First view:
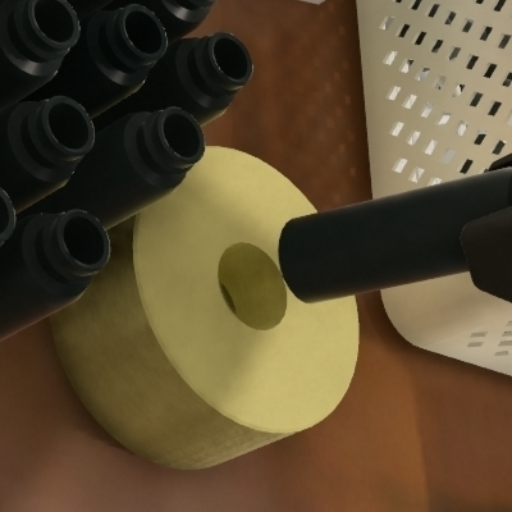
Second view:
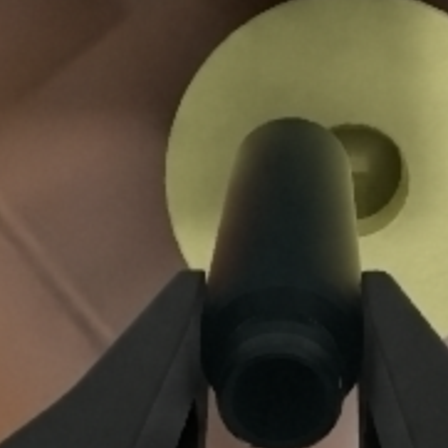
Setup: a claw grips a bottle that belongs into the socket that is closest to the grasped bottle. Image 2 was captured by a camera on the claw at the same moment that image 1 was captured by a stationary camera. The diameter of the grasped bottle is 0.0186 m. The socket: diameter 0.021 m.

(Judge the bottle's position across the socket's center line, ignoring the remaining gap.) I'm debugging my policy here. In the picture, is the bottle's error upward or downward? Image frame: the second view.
Upward

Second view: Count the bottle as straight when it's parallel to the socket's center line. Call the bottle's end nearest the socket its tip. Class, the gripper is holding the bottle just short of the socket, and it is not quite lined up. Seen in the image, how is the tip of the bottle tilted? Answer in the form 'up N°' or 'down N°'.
up 13°

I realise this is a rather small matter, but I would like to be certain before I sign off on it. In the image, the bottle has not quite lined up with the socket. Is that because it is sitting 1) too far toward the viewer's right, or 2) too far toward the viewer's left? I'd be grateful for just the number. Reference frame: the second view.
2

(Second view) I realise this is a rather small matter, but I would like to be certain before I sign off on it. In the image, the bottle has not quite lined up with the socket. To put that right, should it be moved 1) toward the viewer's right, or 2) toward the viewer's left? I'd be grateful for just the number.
1
